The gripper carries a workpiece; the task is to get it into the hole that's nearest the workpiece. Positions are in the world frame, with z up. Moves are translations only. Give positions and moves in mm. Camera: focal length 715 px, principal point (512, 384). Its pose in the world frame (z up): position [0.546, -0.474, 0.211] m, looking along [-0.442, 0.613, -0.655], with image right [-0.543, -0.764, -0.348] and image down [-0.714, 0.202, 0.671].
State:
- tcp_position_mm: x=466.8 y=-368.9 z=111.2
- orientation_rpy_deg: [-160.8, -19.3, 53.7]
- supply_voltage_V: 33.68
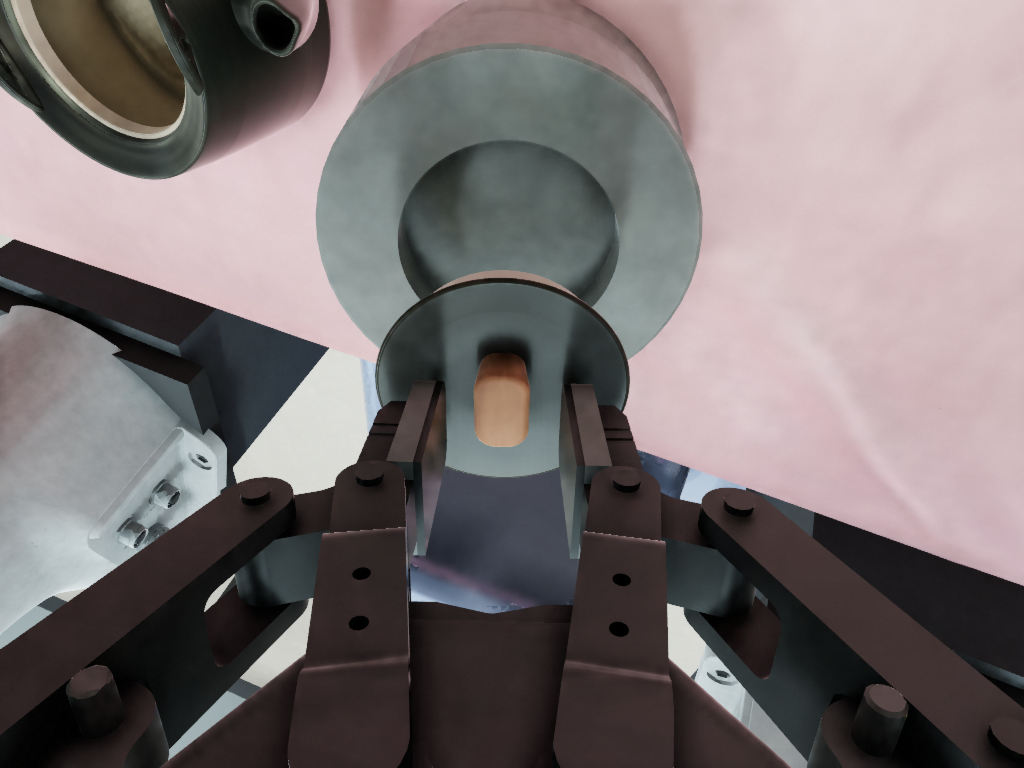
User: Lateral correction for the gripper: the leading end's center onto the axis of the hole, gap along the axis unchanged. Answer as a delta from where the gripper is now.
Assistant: x=10.2 y=-7.1 z=-1.6
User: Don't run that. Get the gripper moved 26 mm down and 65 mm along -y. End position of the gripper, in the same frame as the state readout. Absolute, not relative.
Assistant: x=466.8 y=-433.9 z=85.2
